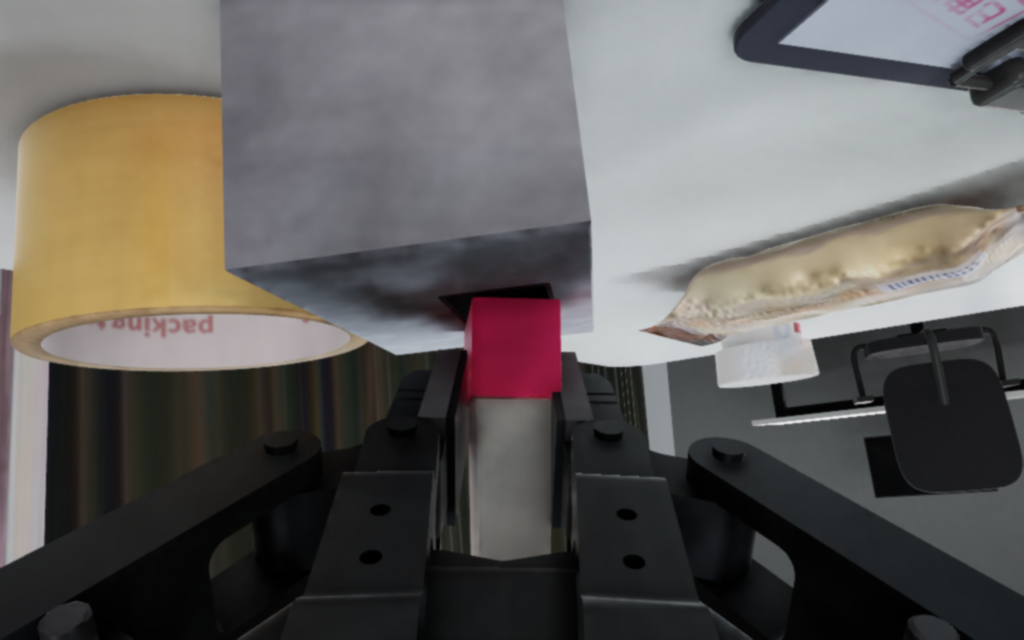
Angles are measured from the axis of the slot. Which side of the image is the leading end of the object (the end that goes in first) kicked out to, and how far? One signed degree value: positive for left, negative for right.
-6°
